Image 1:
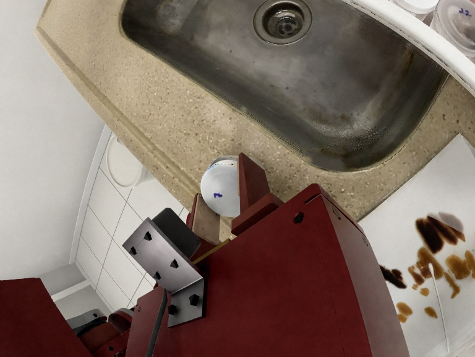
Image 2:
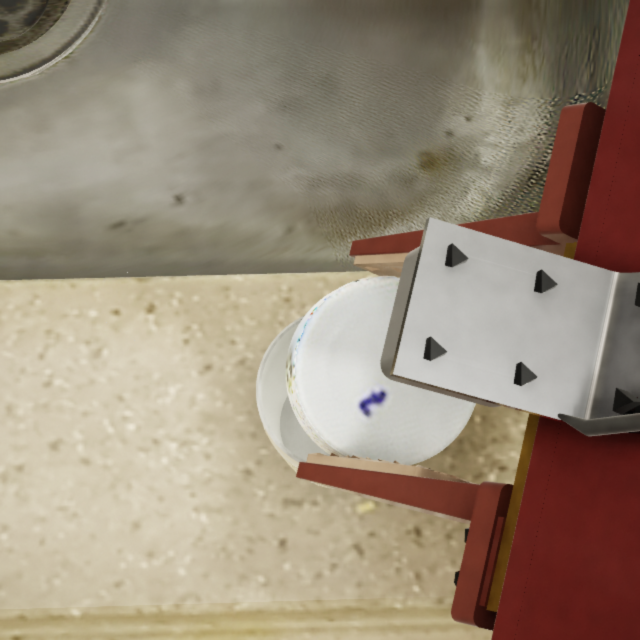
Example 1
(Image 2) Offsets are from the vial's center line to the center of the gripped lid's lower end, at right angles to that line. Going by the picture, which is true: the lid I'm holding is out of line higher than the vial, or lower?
higher
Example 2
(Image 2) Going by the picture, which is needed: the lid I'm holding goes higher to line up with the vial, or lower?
lower
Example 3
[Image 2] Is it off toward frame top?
Yes
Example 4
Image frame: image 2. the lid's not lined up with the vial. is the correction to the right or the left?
to the left
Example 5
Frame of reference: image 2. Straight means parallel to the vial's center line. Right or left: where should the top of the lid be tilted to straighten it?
left
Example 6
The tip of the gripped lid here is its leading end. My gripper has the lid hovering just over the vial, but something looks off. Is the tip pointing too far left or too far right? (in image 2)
Too far left.
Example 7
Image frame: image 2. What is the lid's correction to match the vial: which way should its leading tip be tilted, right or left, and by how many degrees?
Right, 12.2 degrees
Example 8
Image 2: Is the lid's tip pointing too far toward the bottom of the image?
No
